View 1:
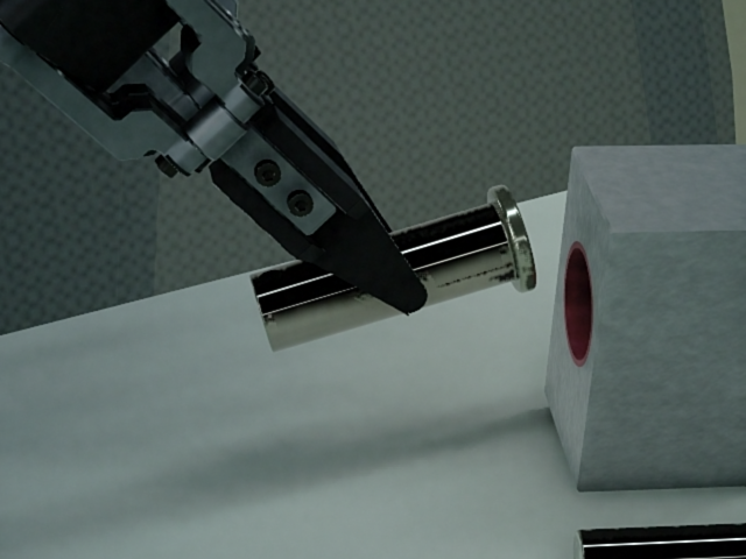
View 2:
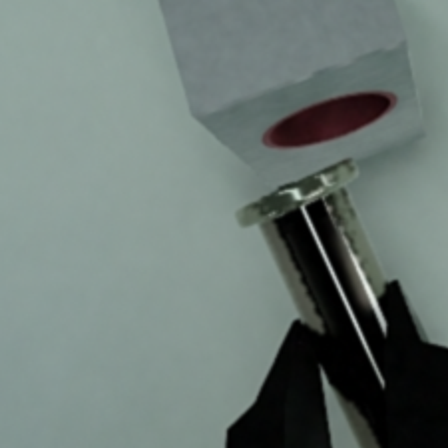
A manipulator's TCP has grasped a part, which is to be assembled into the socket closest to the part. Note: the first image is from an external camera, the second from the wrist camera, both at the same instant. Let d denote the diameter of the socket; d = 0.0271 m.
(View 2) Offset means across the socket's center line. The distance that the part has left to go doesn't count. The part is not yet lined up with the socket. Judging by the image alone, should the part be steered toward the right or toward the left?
Toward the right

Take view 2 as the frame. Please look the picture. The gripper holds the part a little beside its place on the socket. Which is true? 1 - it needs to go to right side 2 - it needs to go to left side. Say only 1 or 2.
1

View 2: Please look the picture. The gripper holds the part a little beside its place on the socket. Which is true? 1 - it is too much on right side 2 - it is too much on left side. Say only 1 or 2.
2

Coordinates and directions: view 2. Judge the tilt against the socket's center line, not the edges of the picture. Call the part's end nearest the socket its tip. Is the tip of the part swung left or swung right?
It's swung left.

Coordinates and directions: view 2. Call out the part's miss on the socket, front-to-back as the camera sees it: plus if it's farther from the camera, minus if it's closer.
-12.2 mm

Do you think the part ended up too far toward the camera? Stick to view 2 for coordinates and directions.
Yes

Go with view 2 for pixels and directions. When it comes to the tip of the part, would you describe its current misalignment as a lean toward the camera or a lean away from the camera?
Toward
